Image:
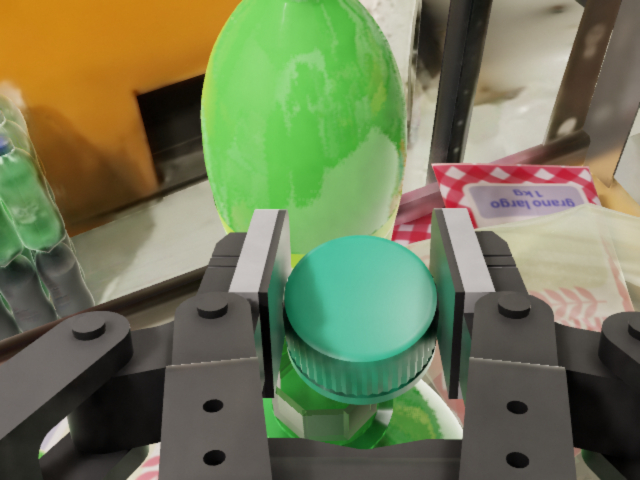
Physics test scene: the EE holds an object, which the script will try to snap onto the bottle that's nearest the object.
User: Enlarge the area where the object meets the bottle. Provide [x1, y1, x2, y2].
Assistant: [230, 180, 520, 470]
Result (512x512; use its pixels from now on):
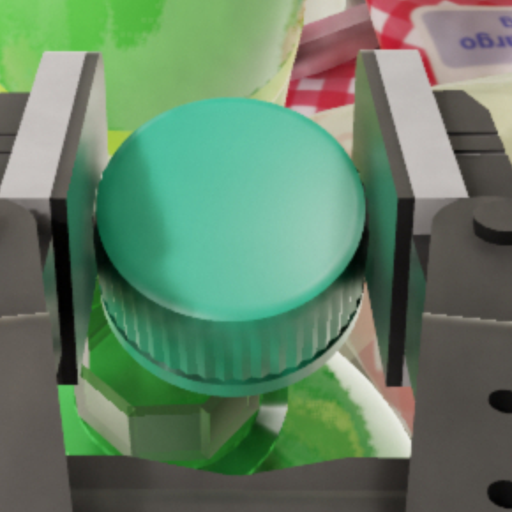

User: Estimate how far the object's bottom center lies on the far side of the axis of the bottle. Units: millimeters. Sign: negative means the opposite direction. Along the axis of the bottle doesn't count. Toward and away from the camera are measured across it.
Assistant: -2

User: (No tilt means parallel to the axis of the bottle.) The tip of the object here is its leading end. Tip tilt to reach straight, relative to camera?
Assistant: 2.7° toward the camera.

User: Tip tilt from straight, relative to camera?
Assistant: 2.7° away from the camera.

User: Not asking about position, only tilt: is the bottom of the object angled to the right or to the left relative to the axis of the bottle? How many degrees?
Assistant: right, 1.3°
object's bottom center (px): (231, 276)
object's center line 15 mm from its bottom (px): (229, 206)
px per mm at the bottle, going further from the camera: 6.7
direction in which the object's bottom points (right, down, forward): [0.05, 0.62, 0.79]
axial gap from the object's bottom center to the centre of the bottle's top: 15 mm
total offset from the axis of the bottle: 9 mm
